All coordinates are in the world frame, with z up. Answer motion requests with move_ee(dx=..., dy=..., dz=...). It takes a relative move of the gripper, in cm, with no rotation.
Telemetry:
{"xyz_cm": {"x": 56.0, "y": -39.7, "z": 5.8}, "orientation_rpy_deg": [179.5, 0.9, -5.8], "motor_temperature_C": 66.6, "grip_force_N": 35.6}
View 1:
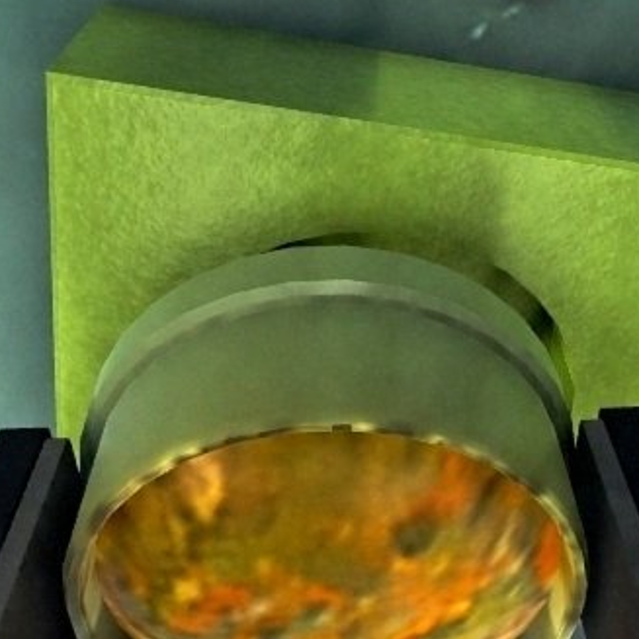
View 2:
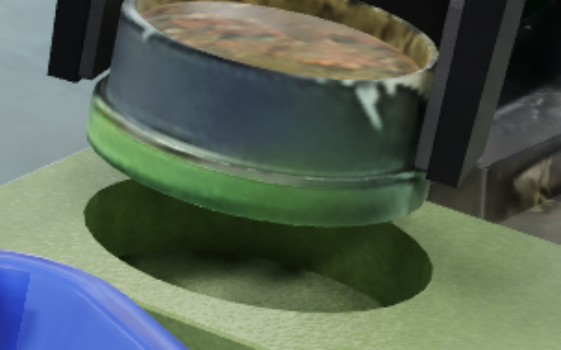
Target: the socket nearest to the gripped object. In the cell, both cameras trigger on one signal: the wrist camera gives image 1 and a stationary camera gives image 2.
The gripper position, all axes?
{"x": 56.0, "y": -39.7, "z": 5.8}
